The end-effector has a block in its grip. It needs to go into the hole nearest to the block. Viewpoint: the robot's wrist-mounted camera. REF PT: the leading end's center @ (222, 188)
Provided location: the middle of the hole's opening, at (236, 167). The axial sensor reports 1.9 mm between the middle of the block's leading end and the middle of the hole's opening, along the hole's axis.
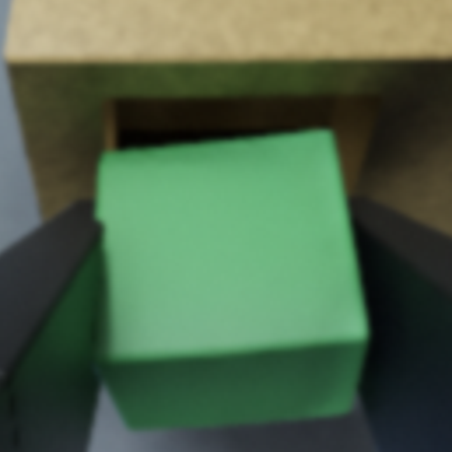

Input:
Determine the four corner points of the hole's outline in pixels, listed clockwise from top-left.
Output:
(100, 97), (384, 93), (342, 221), (113, 226)

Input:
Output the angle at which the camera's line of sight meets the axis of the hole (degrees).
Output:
57 degrees

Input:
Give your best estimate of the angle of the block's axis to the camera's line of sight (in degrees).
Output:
57 degrees

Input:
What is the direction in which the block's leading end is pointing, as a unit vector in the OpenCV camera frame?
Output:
[-0.01, -0.71, 0.70]

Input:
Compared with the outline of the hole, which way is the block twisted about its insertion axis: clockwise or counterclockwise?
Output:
It's twisted counterclockwise.

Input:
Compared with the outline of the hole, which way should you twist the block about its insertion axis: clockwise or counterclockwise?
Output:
Twist it clockwise.

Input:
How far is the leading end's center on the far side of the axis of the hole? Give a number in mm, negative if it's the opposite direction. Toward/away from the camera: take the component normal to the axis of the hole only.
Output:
1.8

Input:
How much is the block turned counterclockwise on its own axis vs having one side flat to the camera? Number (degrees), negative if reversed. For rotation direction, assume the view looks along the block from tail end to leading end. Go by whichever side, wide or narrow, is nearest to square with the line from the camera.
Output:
1
